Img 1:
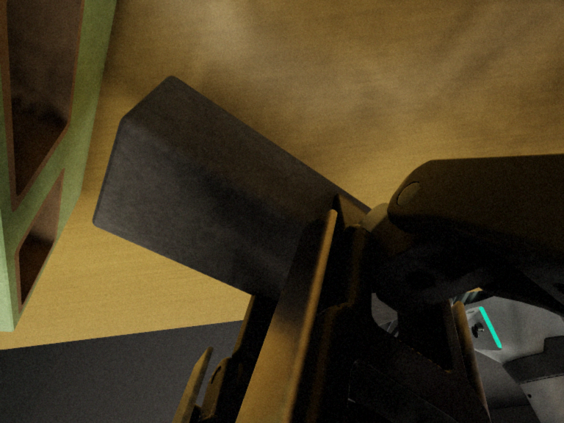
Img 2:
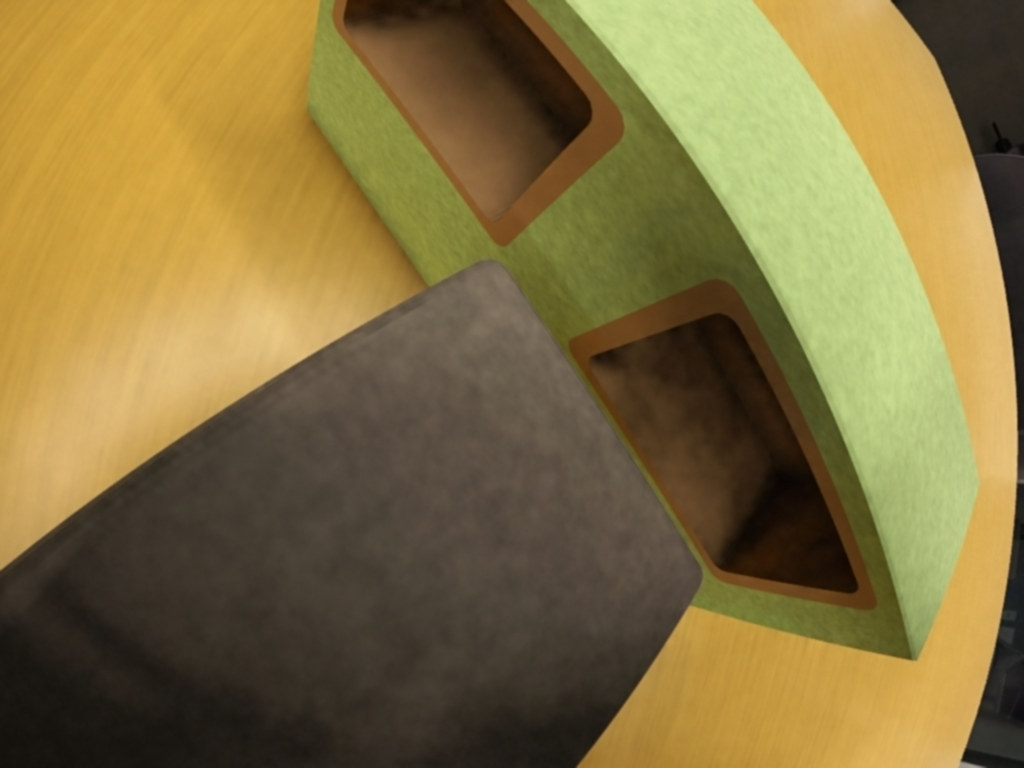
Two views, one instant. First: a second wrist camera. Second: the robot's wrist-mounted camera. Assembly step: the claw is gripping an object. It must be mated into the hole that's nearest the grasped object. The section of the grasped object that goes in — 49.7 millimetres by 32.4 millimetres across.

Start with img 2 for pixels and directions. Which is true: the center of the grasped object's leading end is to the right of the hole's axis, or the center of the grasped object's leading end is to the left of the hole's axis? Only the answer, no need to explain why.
left
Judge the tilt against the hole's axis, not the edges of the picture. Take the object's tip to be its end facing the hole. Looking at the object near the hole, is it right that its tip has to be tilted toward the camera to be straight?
Yes
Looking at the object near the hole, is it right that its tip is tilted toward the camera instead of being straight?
No
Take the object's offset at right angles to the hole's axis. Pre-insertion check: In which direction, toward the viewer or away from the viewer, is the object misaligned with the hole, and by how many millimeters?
Toward the viewer, 1 mm
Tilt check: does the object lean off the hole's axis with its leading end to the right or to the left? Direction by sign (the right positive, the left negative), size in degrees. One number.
-5
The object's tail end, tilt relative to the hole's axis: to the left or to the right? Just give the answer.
right
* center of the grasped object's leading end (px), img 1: (127, 151)
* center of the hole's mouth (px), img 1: (48, 83)
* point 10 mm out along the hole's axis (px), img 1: (98, 103)
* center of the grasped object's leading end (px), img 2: (542, 449)
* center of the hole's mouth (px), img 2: (726, 476)
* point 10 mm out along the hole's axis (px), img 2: (689, 521)
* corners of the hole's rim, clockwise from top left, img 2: (583, 358), (729, 307), (861, 595), (717, 570)
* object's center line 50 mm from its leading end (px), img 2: (252, 712)
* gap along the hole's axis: 18 mm
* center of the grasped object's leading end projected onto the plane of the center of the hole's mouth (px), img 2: (625, 375)
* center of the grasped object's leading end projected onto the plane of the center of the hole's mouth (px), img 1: (58, 126)
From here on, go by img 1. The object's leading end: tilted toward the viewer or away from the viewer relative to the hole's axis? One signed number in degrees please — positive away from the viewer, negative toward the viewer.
9
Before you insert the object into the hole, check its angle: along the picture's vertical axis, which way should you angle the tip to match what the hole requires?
Down
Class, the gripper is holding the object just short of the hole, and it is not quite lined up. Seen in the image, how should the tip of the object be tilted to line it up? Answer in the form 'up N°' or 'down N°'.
down 9°
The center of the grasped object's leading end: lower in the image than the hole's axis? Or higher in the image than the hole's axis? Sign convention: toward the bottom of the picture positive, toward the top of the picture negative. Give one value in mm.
10
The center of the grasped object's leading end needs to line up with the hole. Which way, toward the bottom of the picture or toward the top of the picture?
up
